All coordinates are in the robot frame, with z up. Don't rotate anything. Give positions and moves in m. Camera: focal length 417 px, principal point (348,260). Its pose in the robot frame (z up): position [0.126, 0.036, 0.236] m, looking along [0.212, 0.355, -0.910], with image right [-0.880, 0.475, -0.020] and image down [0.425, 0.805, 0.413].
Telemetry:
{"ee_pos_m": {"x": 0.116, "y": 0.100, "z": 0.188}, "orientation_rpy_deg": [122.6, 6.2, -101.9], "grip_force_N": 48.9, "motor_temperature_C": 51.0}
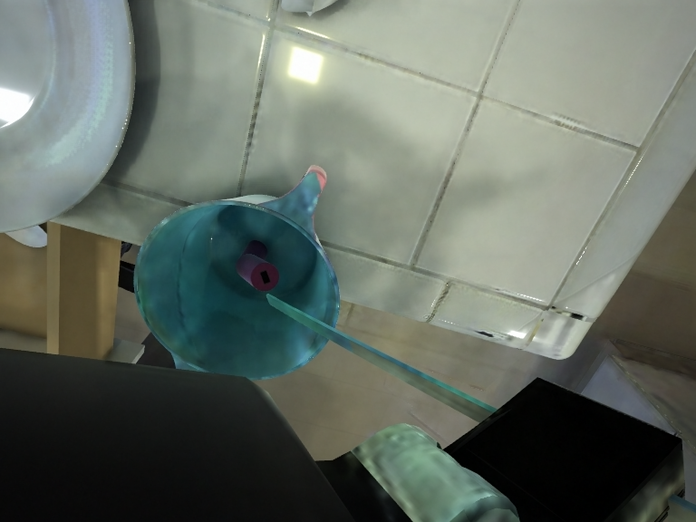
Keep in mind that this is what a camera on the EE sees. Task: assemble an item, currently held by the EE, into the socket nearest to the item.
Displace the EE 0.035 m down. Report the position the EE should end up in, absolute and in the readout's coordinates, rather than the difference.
{"x": 0.116, "y": 0.100, "z": 0.153}
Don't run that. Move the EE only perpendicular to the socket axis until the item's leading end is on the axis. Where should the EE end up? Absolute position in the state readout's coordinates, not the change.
{"x": 0.110, "y": 0.101, "z": 0.184}
